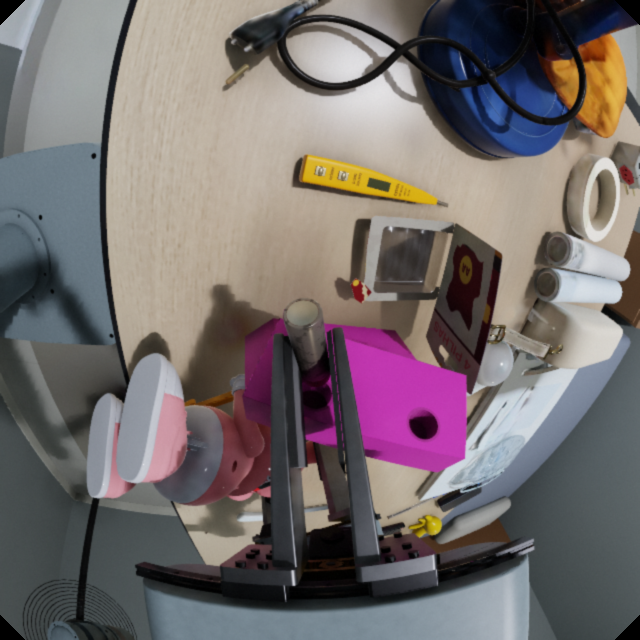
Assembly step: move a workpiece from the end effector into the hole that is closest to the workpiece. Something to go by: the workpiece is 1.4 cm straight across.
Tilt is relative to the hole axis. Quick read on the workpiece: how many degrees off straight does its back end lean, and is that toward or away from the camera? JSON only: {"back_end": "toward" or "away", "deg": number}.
{"back_end": "toward", "deg": 7}
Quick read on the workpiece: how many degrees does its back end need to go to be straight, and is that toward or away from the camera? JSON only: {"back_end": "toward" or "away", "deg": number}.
{"back_end": "away", "deg": 7}
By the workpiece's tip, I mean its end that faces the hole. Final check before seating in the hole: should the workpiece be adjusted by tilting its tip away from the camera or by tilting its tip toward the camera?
It should be adjusted by tilting its tip 7° toward the camera.
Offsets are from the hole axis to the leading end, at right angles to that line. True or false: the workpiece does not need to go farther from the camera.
True
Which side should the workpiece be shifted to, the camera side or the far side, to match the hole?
The camera side, 4.3 mm.
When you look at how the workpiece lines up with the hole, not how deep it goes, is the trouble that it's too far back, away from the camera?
Yes
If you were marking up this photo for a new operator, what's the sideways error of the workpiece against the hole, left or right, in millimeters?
Left, 1.9 mm
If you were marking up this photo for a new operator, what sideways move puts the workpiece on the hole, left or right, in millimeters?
Right, 1.9 mm
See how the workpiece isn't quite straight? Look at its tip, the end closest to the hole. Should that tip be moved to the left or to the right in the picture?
Left
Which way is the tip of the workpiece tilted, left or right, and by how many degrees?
Right, 12 degrees
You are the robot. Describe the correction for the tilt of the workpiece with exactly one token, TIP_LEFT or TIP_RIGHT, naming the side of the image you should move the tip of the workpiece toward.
TIP_LEFT
